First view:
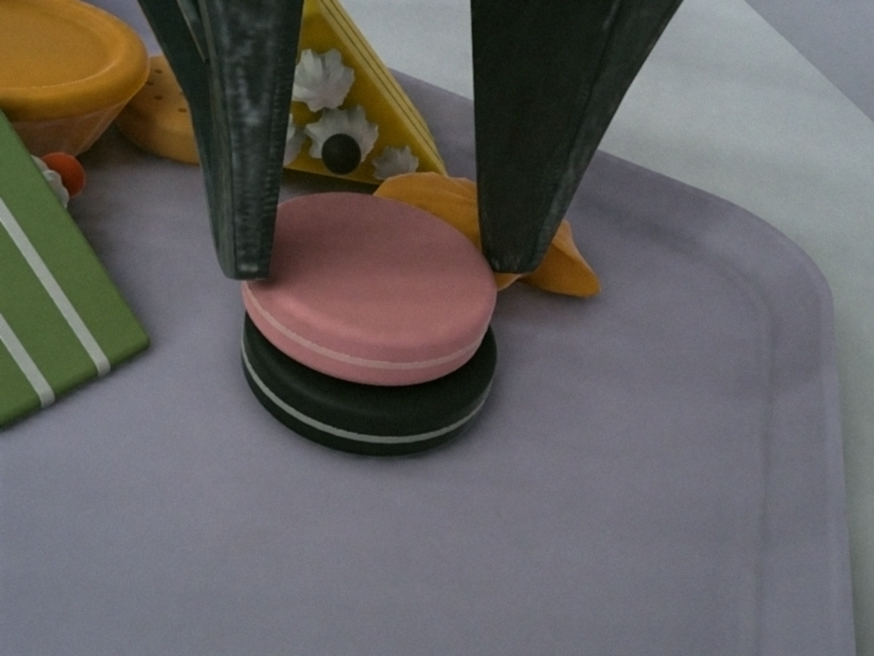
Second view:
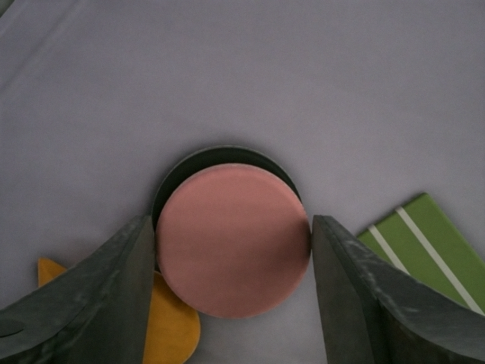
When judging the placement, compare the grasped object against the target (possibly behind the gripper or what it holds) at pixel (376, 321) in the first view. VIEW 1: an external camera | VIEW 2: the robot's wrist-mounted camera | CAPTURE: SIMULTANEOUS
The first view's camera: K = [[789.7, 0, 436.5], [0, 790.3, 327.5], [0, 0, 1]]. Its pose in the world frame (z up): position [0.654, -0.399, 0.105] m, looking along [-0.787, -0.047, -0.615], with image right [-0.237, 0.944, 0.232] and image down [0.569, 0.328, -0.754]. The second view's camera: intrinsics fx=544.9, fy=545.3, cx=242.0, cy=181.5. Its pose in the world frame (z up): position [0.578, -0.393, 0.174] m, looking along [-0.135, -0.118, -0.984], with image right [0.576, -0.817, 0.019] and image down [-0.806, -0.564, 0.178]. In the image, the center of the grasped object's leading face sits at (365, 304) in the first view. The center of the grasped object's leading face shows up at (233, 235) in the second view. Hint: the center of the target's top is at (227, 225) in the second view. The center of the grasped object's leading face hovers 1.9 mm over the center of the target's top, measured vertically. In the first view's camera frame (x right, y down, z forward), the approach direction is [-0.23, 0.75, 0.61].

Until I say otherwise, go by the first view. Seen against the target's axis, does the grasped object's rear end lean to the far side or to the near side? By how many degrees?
Far side, 1°

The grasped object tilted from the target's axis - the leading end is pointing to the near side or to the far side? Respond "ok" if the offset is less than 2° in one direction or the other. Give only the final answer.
ok

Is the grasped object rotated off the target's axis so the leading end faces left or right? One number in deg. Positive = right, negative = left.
-1

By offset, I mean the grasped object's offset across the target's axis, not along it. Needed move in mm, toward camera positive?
1.6 mm

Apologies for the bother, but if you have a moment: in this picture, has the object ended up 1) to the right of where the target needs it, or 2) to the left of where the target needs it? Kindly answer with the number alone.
2

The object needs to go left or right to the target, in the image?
Right

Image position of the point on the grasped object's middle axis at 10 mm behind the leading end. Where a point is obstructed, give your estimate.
(376, 260)

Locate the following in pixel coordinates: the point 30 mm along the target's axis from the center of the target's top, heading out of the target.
(411, 178)

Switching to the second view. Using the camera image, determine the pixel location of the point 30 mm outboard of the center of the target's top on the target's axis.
(227, 256)

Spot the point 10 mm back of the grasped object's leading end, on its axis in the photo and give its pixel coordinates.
(233, 245)

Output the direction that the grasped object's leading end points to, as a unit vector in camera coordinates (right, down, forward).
[0.00, -0.19, 0.98]

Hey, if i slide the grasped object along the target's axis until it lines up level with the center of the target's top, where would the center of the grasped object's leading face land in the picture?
(233, 233)

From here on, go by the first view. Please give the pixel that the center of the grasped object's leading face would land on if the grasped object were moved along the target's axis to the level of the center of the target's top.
(363, 312)

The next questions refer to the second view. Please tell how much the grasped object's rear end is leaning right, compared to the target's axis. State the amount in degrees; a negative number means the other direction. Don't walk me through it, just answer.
-1

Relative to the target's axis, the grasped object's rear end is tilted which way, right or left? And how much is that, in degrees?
Left, 1°
